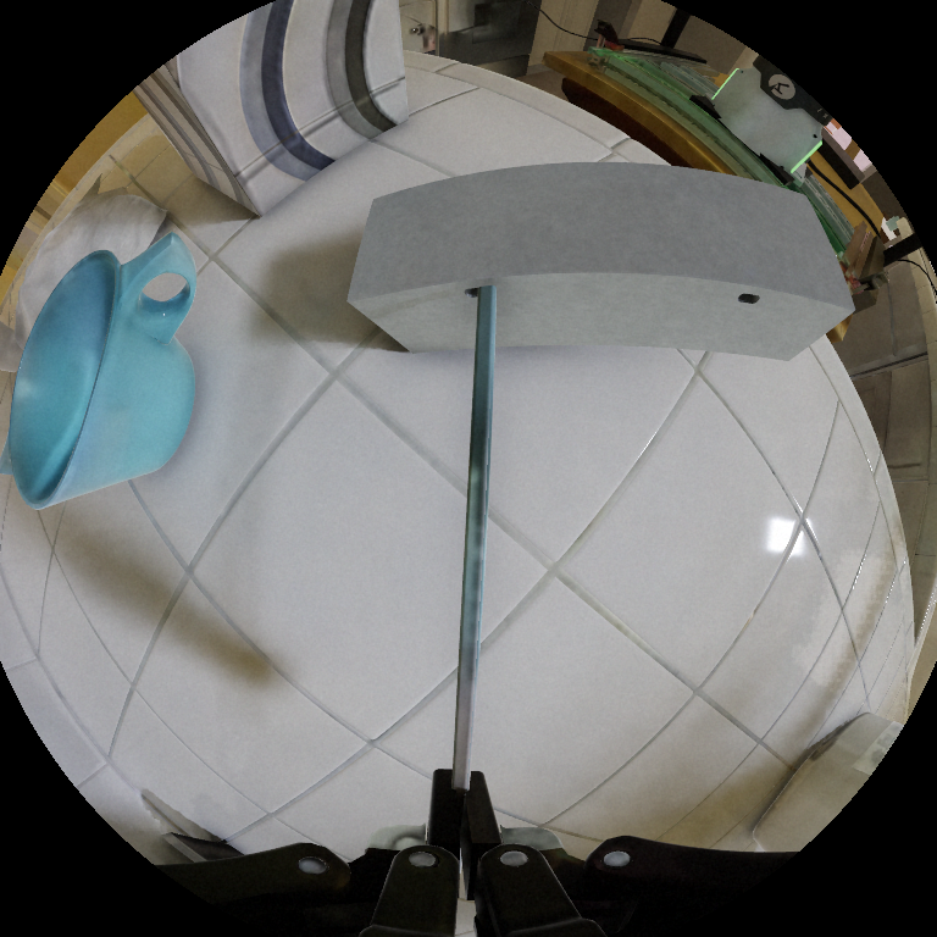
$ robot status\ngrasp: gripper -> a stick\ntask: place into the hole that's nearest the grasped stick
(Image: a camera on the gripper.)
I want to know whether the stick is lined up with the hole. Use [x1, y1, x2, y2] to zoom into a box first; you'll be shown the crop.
[400, 280, 550, 430]
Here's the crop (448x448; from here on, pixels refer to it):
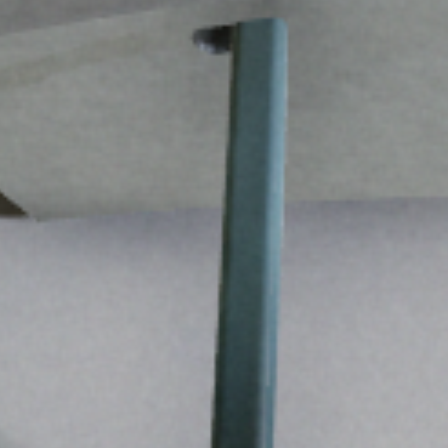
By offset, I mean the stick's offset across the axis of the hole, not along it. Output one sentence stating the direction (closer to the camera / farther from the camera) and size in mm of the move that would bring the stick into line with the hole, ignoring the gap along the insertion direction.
Move it 5.1 mm farther from the camera.
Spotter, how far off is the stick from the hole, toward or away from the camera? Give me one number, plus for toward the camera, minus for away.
+5.1 mm
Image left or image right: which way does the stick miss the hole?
Image right
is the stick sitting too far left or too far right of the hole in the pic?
too far right
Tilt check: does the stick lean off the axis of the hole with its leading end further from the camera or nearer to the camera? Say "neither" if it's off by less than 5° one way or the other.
neither
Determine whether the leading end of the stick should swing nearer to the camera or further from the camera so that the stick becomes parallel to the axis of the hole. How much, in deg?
3° nearer
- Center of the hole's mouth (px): (228, 39)
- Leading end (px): (260, 28)
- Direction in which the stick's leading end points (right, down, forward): [0.05, -0.99, 0.12]
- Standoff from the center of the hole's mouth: 2.0 mm
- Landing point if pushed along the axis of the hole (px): (261, 9)
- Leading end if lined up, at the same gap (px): (227, 58)
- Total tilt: 3°
